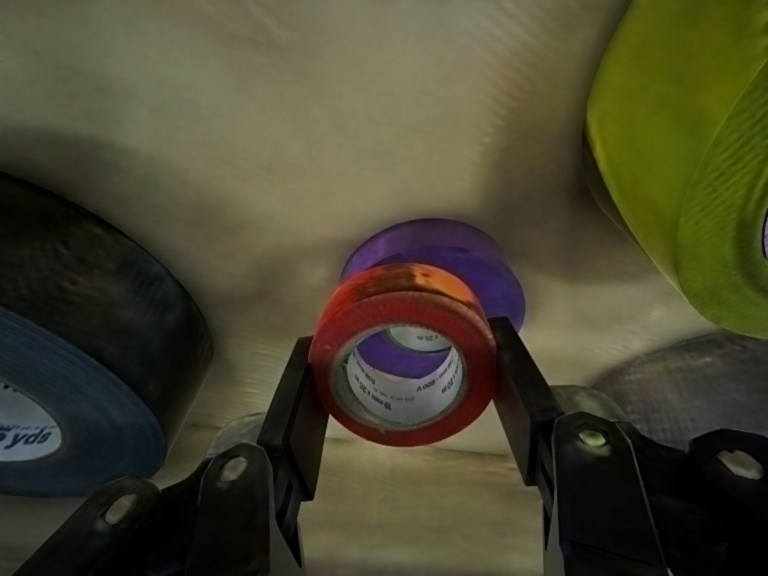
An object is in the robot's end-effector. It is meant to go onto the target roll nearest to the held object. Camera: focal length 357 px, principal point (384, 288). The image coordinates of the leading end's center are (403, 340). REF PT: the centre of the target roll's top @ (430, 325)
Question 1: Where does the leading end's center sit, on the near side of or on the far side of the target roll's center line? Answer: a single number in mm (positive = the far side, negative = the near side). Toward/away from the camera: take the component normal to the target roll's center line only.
-20.1
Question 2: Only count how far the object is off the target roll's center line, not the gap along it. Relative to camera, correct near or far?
Far
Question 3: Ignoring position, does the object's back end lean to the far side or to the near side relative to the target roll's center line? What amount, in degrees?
13 degrees to the near side
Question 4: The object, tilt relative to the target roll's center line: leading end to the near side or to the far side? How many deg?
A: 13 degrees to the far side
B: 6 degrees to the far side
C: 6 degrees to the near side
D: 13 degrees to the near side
A
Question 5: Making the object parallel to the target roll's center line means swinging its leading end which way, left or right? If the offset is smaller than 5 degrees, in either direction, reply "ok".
ok
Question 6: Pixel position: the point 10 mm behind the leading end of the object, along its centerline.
(404, 361)
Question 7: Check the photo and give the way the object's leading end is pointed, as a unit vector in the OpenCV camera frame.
[0.02, -0.45, 0.89]
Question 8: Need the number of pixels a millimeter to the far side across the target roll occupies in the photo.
1.8
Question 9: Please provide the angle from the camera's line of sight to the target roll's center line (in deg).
47
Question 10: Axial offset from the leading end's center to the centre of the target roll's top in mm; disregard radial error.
24.5 mm
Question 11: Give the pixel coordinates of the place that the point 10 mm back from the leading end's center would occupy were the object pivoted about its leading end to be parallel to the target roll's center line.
(404, 367)
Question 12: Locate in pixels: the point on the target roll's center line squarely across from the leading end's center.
(438, 377)
